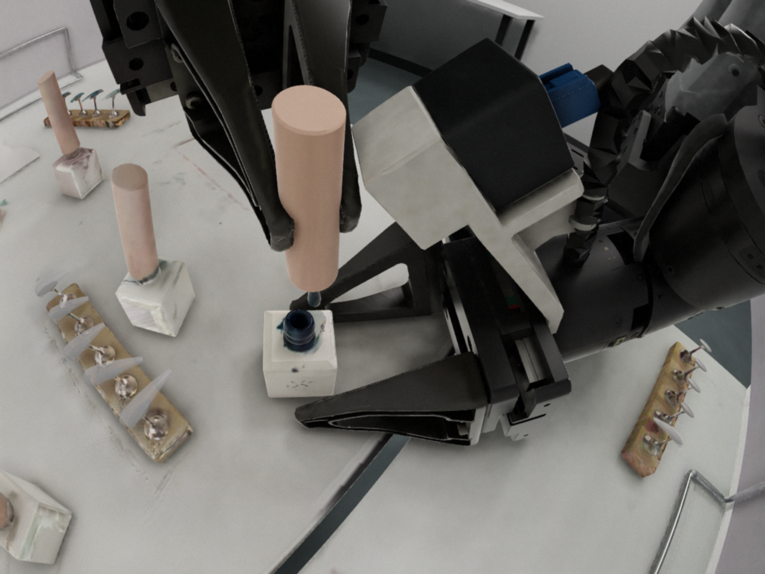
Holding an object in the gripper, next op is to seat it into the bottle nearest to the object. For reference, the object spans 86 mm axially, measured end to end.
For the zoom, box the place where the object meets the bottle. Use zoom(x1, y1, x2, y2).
zoom(250, 200, 380, 330)
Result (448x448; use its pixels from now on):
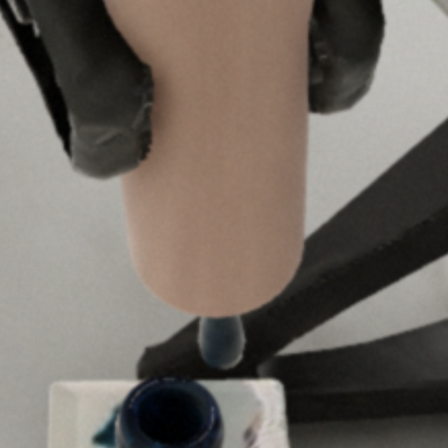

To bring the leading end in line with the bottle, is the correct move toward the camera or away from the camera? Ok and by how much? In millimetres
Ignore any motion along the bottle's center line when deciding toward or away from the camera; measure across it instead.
0.7 mm toward

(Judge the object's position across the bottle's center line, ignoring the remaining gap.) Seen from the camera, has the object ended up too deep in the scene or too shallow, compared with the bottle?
Too deep

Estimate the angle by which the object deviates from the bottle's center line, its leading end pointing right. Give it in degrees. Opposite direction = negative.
+3.3

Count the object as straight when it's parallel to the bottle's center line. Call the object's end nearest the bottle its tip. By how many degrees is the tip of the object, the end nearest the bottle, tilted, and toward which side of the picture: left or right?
3.3° to the right

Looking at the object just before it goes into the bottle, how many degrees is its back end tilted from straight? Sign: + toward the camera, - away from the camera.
+12.7°

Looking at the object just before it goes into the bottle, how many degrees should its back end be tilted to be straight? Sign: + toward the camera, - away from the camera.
-12.7°

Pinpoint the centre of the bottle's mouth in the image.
(170, 412)

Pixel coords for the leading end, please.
(222, 354)

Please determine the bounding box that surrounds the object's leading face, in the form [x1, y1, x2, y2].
[202, 335, 243, 373]

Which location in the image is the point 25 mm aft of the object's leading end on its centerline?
(216, 239)

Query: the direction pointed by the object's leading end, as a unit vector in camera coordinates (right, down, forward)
[-0.14, 0.44, 0.89]

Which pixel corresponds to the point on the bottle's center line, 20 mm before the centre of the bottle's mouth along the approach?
(171, 299)

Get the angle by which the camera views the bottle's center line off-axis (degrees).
33.9

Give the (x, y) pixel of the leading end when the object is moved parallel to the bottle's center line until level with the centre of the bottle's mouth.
(219, 409)

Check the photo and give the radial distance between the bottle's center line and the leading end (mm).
5.5
